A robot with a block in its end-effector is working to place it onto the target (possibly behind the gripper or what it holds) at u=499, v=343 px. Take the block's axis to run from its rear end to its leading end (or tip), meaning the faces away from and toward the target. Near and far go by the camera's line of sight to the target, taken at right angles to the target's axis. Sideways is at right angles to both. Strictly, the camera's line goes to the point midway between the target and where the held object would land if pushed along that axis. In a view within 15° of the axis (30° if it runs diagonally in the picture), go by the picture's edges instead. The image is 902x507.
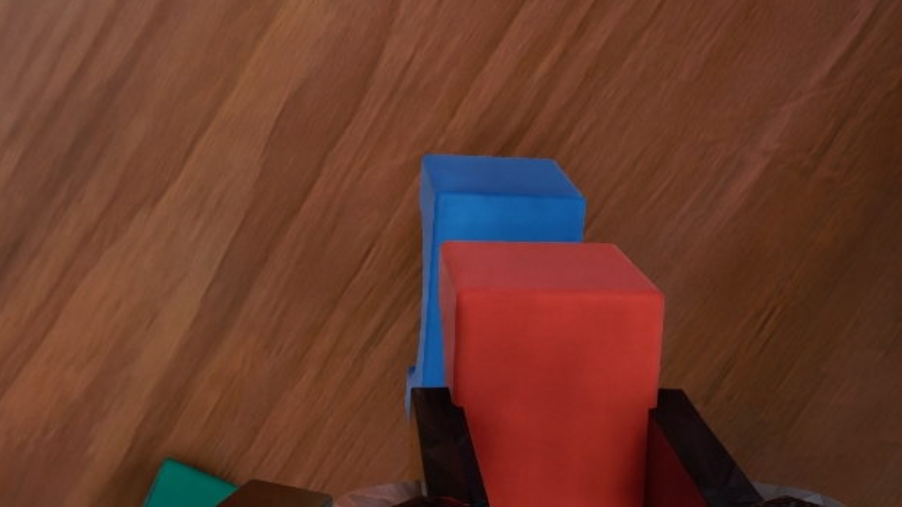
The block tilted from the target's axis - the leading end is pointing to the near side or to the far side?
far side

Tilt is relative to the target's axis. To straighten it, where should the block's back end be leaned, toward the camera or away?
It should be leaned away from the camera.

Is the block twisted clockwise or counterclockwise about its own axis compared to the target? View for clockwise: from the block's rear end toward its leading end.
counterclockwise

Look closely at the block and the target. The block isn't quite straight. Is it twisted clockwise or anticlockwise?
anticlockwise

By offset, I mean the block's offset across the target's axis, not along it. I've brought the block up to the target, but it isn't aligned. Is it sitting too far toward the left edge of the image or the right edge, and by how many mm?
The left edge, 0.8 mm

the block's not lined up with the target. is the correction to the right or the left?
to the right
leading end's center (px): (519, 410)
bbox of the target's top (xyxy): [415, 193, 589, 480]
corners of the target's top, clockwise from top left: (435, 193), (589, 198), (557, 480), (415, 477)
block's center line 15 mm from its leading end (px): (534, 447)
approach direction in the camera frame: [-0.02, -0.29, 0.96]
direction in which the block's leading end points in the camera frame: [0.01, -0.20, 0.98]
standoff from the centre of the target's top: 26.4 mm
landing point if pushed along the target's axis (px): (495, 344)
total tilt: 6°
